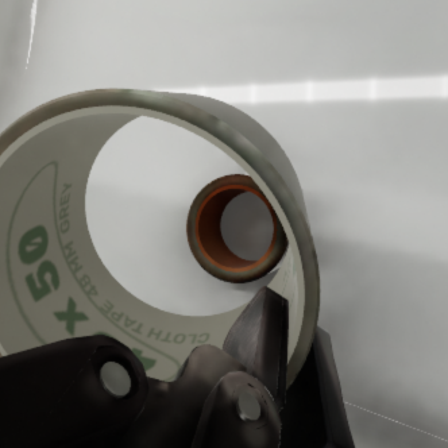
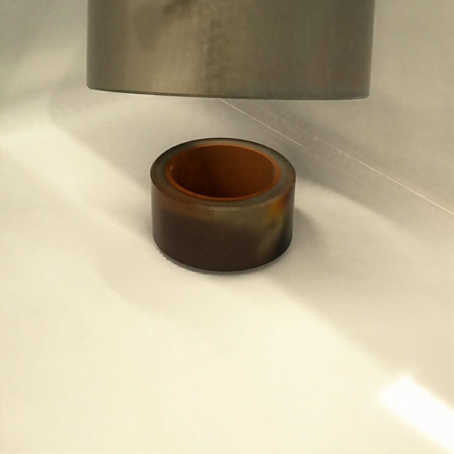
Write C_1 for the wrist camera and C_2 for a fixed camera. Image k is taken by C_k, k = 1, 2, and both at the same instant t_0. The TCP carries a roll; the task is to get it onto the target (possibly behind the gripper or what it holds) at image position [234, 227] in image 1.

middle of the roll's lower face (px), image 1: (185, 217)
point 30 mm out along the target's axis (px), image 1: (202, 230)
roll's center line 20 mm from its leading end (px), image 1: (168, 239)
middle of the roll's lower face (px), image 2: (228, 91)
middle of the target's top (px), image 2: (222, 170)
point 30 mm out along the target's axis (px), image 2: (223, 86)
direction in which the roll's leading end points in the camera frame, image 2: [-0.04, 0.98, 0.18]
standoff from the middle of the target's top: 31.5 mm
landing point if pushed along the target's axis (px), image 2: (227, 181)
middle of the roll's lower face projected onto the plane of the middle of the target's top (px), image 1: (221, 216)
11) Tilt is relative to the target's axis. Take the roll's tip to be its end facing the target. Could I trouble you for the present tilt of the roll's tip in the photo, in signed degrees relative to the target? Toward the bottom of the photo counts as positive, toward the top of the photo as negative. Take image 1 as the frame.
-19°
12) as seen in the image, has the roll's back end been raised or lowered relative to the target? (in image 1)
it's been lowered.
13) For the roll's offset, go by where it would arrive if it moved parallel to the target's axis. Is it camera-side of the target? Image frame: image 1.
No.
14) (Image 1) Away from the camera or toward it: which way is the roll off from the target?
away
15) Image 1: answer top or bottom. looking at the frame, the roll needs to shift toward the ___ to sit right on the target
bottom
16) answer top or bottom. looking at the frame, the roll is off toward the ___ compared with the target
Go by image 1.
top
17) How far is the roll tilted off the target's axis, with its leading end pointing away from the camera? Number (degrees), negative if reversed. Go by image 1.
13
